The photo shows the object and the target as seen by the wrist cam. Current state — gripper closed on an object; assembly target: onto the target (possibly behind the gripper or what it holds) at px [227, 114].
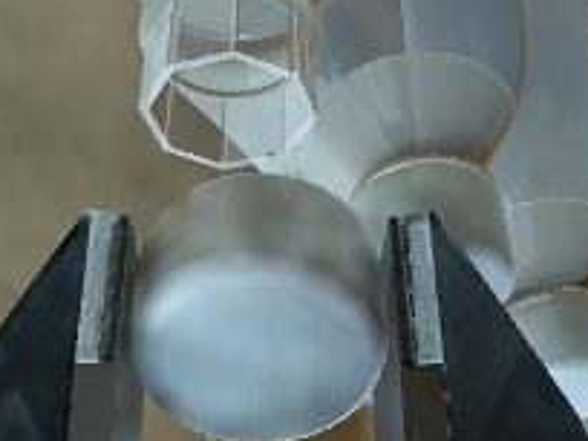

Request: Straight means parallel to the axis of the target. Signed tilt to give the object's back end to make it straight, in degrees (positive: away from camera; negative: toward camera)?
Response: +19.4°
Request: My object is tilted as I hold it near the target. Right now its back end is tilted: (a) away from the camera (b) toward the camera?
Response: b
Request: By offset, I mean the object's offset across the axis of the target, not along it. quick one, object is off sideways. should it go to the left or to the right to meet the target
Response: to the left
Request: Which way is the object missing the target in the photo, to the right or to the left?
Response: It's missing it to the right.
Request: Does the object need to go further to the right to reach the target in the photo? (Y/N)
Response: N
